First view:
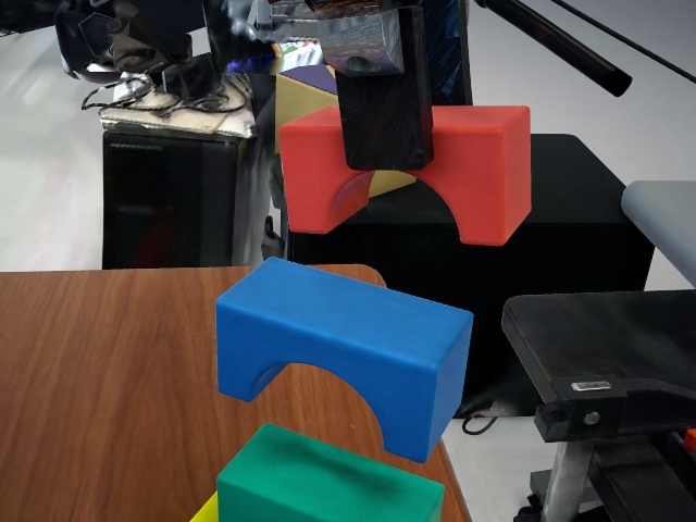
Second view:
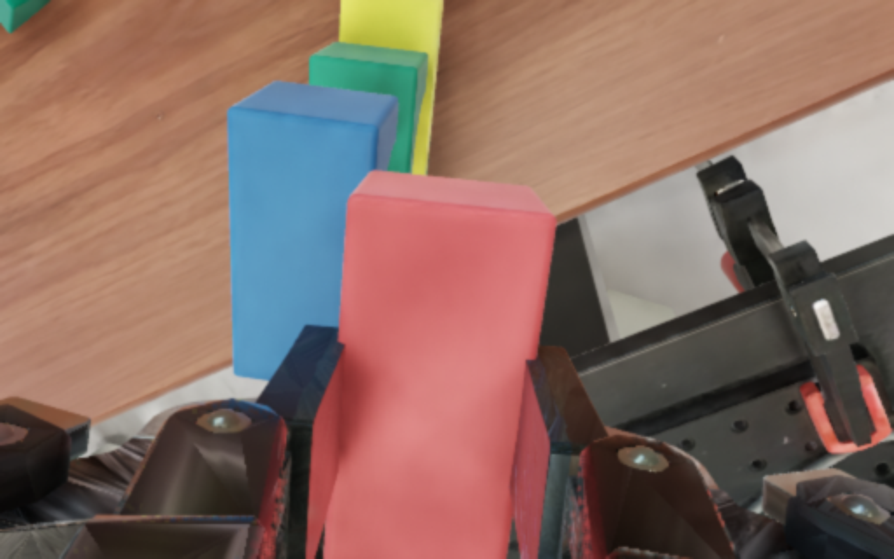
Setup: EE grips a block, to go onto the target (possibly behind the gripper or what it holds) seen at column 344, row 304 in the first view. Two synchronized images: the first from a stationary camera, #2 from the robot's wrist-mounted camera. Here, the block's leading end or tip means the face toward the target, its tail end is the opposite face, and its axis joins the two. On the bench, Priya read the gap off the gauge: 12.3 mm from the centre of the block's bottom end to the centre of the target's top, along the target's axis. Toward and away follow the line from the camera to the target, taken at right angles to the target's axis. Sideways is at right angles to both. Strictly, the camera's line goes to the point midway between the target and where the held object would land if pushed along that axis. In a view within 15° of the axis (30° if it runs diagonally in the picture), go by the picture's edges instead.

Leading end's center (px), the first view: (410, 222)
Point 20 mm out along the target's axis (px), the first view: (348, 234)
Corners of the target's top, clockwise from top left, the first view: (212, 299), (269, 253), (476, 310), (437, 368)
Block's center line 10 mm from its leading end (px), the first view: (407, 187)
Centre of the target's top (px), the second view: (297, 264)
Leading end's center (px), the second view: (434, 335)
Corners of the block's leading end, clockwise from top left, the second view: (368, 168), (533, 185), (492, 482), (346, 469)
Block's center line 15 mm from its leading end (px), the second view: (433, 366)
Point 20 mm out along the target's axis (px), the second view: (267, 310)
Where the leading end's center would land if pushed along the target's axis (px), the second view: (440, 305)
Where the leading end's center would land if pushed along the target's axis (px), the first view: (406, 262)
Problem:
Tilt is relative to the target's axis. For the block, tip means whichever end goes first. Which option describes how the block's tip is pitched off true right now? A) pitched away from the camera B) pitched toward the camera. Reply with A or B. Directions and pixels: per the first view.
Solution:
B
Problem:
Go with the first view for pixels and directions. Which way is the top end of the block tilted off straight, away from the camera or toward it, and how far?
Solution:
Away from the camera, 7 degrees
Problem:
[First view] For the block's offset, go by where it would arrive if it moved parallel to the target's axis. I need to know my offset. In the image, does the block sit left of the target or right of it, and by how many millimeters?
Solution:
Right of it, 15 mm
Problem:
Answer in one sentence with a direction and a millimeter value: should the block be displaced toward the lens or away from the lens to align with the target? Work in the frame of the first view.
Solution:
It should be displaced 26 mm toward the lens.
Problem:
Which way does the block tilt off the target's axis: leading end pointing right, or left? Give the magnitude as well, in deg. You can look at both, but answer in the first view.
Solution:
Right, 8°
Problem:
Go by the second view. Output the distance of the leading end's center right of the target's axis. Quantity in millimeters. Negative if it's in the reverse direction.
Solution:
30
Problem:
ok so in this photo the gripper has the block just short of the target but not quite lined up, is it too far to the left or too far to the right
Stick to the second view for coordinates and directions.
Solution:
too far to the right
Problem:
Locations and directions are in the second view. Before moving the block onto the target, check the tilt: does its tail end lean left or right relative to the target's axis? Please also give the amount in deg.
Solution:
Right, 1°
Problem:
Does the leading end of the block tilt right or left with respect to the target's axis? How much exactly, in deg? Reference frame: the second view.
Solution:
Left, 1°
